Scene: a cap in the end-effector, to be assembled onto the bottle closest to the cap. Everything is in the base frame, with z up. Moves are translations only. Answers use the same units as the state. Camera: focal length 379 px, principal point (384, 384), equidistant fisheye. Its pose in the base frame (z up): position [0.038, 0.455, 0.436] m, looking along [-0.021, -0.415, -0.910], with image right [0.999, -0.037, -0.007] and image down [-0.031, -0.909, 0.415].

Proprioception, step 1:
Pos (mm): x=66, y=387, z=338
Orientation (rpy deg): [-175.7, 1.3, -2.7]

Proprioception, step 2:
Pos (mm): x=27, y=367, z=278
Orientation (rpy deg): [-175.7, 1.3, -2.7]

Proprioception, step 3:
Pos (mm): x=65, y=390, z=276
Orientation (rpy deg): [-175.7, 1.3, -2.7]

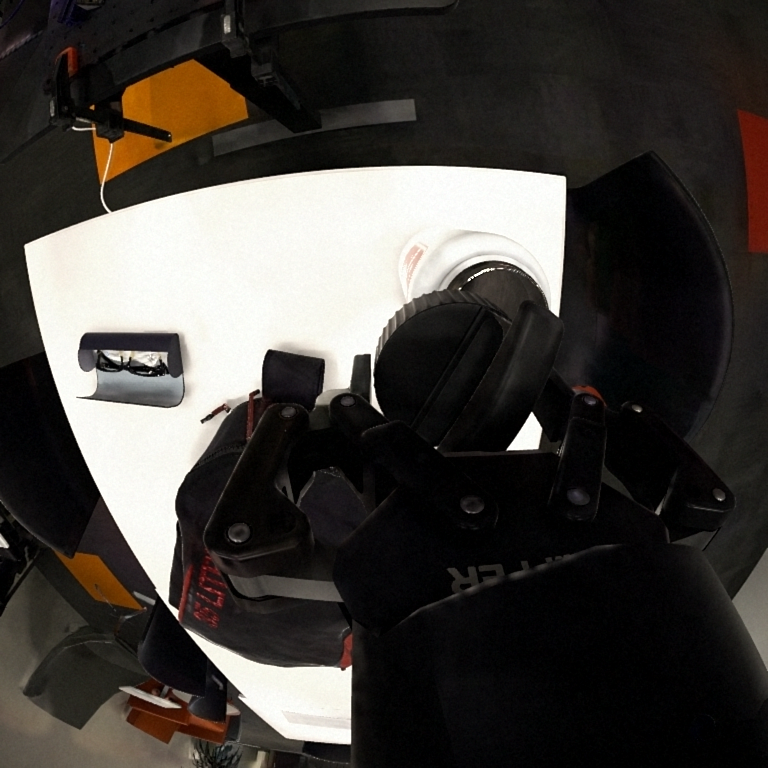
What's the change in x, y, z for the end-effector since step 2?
x=38, y=23, z=-2
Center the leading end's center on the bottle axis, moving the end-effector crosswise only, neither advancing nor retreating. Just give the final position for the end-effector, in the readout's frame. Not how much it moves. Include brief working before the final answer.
Now at x=65, y=390, z=276
Move by x=31, y=12, z=0
x: 65 + 31 = 96
y: 390 + 12 = 402
z: 276 + 0 = 276
Answer: x=96, y=402, z=276
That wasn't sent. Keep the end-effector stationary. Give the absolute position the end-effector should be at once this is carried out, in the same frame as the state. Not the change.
x=65, y=390, z=276
